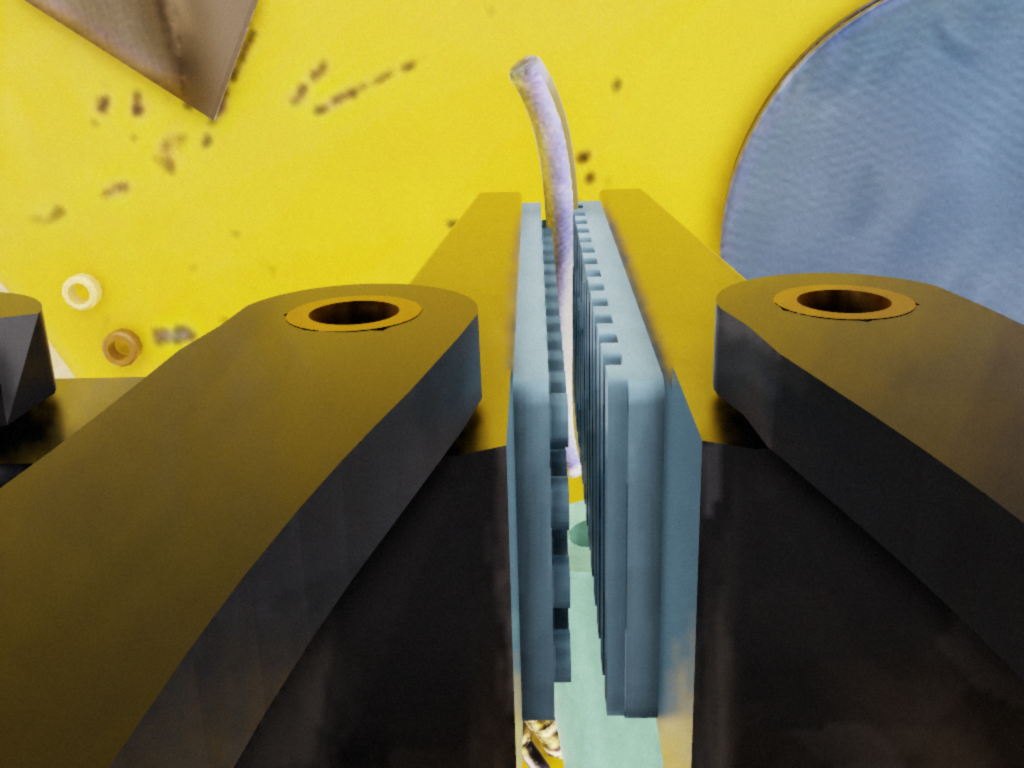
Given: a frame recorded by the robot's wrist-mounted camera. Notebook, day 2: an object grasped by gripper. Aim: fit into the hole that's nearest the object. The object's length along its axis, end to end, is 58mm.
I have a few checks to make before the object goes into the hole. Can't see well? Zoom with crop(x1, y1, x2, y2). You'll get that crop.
crop(430, 230, 800, 600)
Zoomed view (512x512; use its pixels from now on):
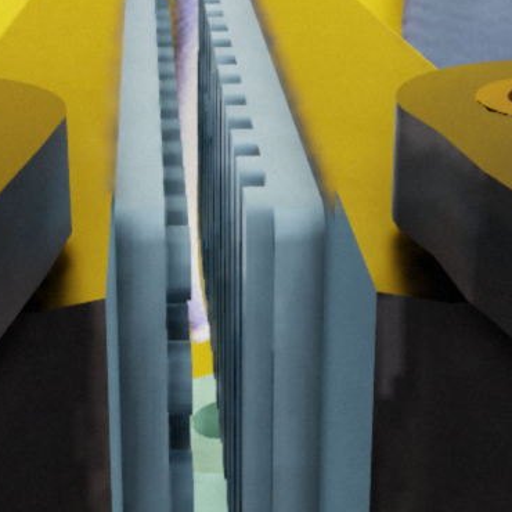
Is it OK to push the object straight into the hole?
Not yet. Tilt the object's back end 4 degrees left and 26 degrees away from the camera, pivoting on its leading end. Move the object 3 mm right. Then guide it straight in.
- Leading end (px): [198, 333]
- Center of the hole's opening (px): [238, 416]
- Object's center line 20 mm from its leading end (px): [188, 179]
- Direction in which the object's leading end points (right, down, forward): [0.08, 0.70, 0.71]
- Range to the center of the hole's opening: 14.3 cm
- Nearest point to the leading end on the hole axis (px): [225, 328]
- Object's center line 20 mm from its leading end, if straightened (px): [165, 129]
